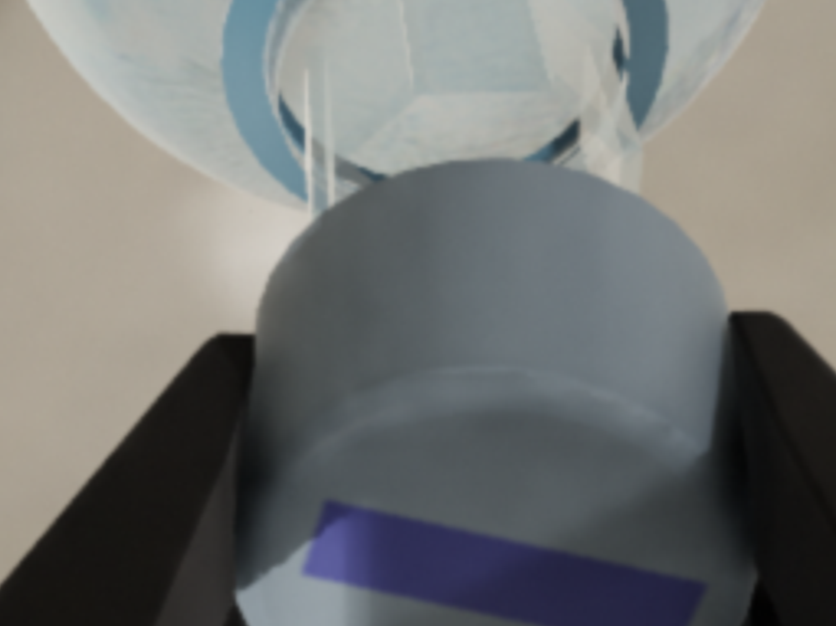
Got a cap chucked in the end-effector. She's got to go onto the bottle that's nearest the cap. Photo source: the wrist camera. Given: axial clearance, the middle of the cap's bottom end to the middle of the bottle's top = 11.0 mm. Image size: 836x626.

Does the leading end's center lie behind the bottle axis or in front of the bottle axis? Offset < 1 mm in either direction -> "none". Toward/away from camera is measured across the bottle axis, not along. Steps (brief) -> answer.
Leading end at (493, 352), bottle at (476, 212)
Gap along the axis ≈ 11.0 mm
Pushed straight on, it lands at (472, 237)
Its miss has a component of 24.5 px away from the viewer
Scale that way ≈ 12.38 px/mm
Offset = 24.5 / 12.38 = 2.0 mm
Final answer: Behind
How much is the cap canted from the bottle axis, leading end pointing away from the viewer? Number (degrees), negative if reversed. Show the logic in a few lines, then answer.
If it were straight, the cap would be seen about 42° from end-on
It's seen about 42° from end-on
Its back end leans 42 - 42 = 0°
Final answer: 0
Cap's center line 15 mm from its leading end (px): (493, 549)
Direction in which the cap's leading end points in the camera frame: [0.01, -0.47, 0.88]
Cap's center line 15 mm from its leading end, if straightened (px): (527, 544)
